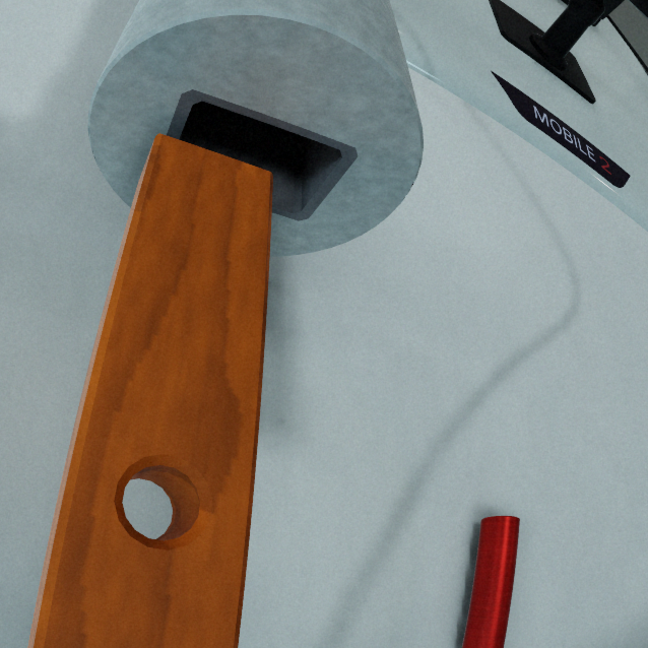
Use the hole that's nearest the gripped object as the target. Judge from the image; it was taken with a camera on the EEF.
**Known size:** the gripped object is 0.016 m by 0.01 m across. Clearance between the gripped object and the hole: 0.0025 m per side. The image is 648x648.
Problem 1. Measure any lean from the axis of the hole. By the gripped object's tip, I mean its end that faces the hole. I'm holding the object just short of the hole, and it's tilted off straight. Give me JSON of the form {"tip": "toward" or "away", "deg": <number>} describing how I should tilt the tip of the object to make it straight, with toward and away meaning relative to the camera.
{"tip": "toward", "deg": 3}
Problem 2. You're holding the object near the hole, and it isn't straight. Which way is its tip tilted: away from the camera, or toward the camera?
away
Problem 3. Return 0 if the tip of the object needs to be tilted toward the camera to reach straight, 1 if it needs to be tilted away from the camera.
0
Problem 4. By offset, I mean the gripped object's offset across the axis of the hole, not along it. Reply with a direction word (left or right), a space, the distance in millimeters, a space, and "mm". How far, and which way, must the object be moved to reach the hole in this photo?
right 6.0 mm
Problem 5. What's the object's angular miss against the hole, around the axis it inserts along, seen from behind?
2 degrees clockwise
